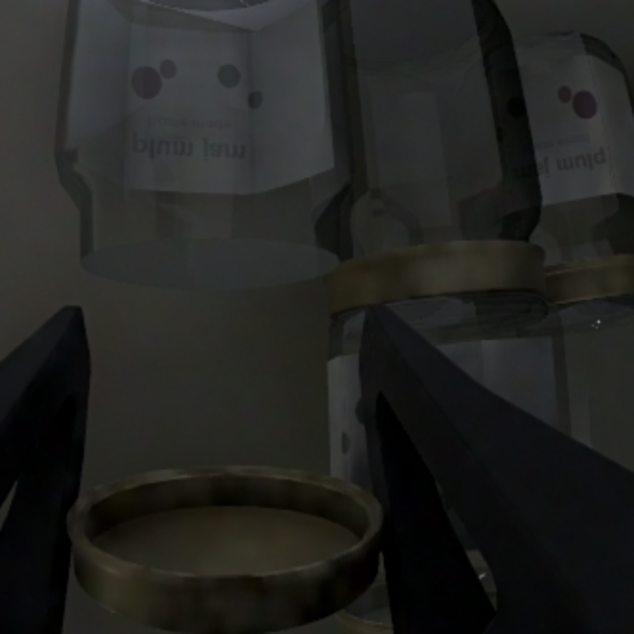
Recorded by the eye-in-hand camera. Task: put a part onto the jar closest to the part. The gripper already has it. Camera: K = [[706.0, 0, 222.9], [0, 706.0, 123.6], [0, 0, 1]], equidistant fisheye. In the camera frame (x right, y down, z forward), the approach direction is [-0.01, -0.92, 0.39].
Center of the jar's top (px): [210, 268]
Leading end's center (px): [225, 510]
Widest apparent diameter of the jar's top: 260 px
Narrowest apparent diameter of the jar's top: 52 px
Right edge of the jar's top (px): [339, 266]
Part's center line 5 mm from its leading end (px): [226, 539]
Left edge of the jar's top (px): [80, 267]
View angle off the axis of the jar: 78.7°
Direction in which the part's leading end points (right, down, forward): [-0.01, -0.98, 0.18]
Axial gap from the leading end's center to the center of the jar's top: 38 mm
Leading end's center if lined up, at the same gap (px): [211, 510]
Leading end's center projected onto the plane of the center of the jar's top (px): [223, 269]
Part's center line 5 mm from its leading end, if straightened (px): [226, 541]

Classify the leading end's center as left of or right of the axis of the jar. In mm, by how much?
Right, 2 mm

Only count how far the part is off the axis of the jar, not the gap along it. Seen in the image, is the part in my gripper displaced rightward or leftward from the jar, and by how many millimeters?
Rightward, 2 mm

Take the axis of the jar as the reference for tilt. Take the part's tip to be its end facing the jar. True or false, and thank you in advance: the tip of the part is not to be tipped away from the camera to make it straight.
False

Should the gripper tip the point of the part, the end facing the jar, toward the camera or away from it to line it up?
Away from it

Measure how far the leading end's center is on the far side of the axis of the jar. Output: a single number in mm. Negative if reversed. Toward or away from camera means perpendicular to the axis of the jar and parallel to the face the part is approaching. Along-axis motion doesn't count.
0
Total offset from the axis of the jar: 2 mm
